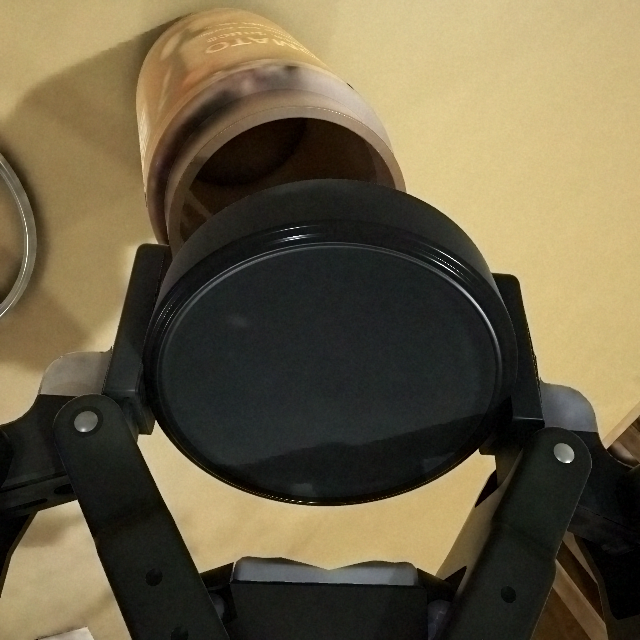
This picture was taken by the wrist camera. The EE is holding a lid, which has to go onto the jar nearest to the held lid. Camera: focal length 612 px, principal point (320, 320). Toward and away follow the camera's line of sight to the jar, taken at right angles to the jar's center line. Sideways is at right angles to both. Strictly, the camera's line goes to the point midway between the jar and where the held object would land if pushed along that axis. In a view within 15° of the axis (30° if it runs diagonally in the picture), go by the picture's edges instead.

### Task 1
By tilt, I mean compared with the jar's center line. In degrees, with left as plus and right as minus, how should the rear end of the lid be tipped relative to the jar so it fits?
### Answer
-14°
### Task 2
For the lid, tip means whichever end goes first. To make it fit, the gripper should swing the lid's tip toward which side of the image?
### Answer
Left
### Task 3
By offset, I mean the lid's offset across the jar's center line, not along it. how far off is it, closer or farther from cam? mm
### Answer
farther, 3.8 mm
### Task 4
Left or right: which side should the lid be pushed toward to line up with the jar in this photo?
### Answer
right
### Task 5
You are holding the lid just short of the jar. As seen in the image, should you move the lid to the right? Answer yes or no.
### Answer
Yes
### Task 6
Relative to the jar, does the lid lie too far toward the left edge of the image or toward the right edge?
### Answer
It lies too far toward the left edge.
